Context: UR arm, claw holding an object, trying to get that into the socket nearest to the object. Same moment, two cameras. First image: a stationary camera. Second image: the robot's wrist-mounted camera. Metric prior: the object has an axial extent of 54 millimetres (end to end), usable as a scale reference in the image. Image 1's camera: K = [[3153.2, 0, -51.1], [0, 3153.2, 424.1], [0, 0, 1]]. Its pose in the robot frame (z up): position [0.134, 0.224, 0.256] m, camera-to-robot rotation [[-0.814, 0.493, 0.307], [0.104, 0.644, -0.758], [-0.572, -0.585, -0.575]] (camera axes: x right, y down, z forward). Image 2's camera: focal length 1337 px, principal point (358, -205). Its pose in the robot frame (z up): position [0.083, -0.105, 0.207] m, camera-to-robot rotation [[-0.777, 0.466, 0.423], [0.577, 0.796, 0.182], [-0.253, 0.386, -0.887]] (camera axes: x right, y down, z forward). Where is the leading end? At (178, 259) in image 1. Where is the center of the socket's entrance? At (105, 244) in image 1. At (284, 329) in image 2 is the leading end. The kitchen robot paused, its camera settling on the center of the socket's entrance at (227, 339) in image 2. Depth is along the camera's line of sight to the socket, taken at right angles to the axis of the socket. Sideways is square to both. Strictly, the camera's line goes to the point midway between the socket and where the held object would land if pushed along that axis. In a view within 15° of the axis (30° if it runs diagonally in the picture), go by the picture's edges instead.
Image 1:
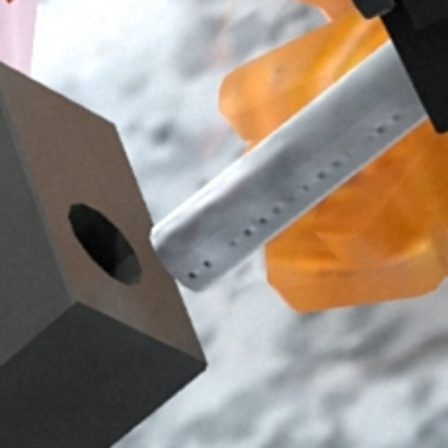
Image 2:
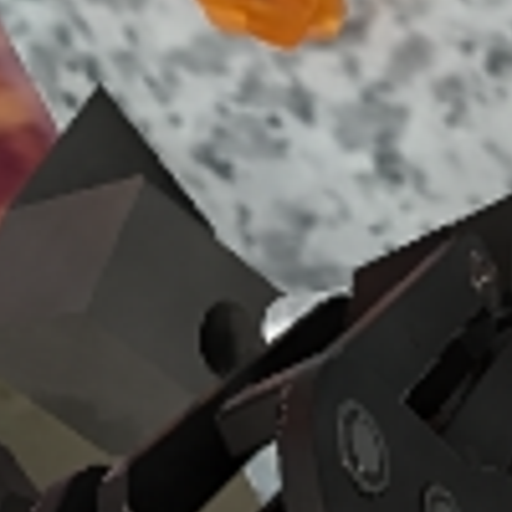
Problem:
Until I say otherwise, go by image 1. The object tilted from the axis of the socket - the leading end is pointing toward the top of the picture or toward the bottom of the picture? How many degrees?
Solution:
2 degrees up
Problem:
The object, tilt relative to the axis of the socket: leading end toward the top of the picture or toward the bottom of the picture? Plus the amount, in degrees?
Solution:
2 degrees up
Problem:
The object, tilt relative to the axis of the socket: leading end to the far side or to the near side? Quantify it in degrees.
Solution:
0 degrees
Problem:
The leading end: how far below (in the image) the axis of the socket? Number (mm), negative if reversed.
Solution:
+6
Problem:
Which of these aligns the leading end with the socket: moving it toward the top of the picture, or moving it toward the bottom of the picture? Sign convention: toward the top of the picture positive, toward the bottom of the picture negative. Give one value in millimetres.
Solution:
+6
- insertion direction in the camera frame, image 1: [-0.68, 0.58, 0.46]
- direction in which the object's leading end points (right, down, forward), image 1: [-0.70, 0.55, 0.45]
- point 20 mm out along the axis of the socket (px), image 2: (333, 324)
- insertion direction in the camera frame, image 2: [-0.73, 0.34, 0.59]
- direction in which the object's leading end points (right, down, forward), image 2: [-0.75, 0.34, 0.57]
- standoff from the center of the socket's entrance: 5 mm
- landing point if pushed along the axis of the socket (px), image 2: (258, 333)
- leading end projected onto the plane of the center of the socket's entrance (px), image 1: (141, 290)
